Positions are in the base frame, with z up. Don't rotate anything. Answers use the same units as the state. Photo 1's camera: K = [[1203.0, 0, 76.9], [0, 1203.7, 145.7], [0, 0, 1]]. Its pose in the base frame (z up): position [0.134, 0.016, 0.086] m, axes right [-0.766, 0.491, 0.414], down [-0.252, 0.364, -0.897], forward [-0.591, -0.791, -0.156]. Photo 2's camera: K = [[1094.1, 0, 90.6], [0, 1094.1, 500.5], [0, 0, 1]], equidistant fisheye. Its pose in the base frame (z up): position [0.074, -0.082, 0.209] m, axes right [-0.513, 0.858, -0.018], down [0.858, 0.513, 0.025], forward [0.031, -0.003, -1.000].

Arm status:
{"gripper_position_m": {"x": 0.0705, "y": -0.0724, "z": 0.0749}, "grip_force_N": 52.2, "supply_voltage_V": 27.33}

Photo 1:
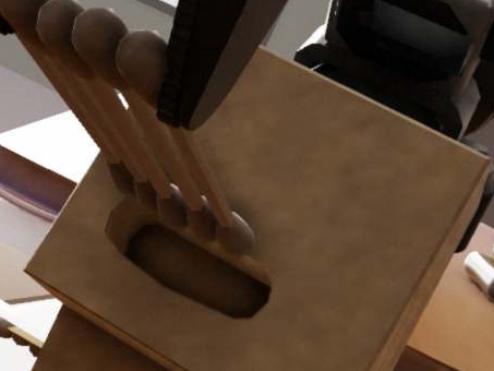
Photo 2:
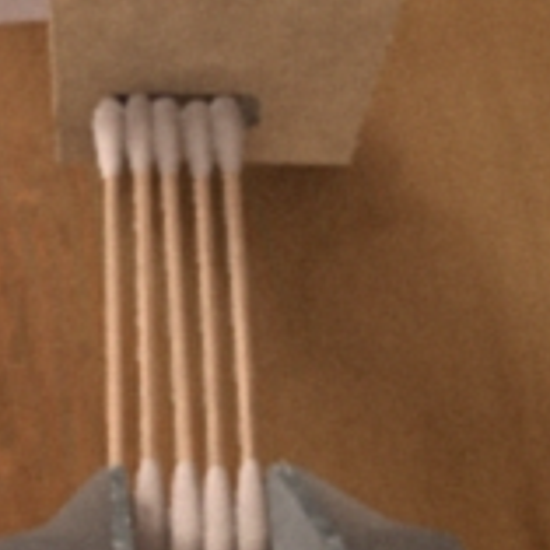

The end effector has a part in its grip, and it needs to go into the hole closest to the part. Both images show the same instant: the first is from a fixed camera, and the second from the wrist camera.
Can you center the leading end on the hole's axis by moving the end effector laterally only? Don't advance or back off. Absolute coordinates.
{"x": 0.0706, "y": -0.0696, "z": 0.0703}
